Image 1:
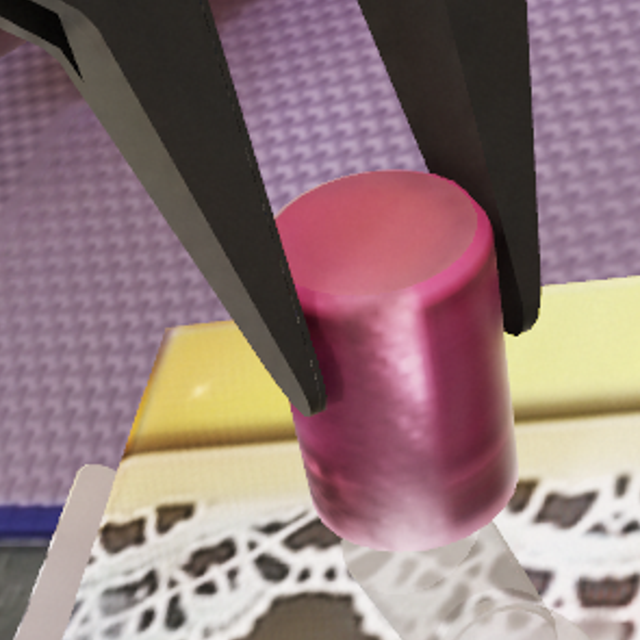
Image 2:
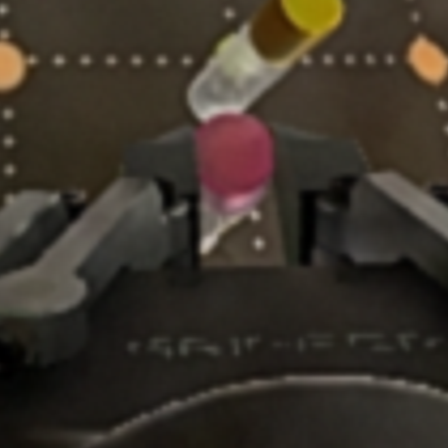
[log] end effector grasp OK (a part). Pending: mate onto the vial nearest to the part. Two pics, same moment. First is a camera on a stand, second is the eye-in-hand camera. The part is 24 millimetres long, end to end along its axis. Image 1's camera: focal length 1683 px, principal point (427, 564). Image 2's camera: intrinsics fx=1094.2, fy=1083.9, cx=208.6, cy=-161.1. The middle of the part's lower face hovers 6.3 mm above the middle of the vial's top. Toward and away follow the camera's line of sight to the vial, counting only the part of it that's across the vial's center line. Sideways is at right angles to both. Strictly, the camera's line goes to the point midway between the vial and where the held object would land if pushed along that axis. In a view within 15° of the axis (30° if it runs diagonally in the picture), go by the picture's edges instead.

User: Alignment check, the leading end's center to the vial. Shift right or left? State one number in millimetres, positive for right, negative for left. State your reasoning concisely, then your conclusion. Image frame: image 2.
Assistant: Leading end at (228, 176), vial at (229, 190)
Gap along the axis ≈ 6.3 mm
Pushed straight on, it lands at (218, 184)
Its miss has a component of 11.2 px left
Scale that way ≈ 4.3 px/mm
Offset = 11.2 / 4.3 = 2.6 mm
Answer: 2.6
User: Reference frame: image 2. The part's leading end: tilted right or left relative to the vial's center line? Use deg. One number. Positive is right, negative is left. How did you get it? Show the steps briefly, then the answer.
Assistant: Leading end at (228, 176)
20 mm back along its center line: (232, 155)
If it were straight, that would be at (262, 150)
The difference has a component of 28.5 px left
At about 4.7 px/mm, that's 28.5 / 4.7 = 6.1 mm
Its back end leans asin(6.1 / 20) = 18° that way, so its leading end points right
Answer: 18
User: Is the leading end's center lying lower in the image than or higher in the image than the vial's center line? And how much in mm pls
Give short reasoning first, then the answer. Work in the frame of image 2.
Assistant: Leading end at (228, 176), vial at (229, 190)
Gap along the axis ≈ 6.3 mm
Pushed straight on, it lands at (218, 184)
Its miss has a component of 4.3 px up in the image
Scale that way ≈ 4.56 px/mm
Offset = 4.3 / 4.56 = 0.9 mm
Answer: higher, 0.9 mm
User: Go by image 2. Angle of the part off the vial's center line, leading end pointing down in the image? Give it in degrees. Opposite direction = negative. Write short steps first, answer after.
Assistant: Leading end at (228, 176)
20 mm back along its center line: (232, 155)
If it were straight, that would be at (262, 150)
The difference has a component of 6.9 px down in the image
At about 4.93 px/mm, that's 6.9 / 4.93 = 1.4 mm
Its back end leans asin(1.4 / 20) = 4° that way, so its leading end points up in the image
Answer: -4
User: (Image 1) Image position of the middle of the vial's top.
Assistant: (410, 528)
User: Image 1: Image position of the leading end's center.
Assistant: (413, 477)
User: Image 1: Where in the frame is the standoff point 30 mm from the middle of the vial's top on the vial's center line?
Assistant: (252, 302)
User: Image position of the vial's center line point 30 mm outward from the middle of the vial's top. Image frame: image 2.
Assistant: (281, 150)
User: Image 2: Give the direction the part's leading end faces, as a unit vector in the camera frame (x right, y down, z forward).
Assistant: [-0.03, 0.49, 0.87]
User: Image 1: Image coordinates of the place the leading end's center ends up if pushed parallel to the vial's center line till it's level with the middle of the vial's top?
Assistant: (441, 518)
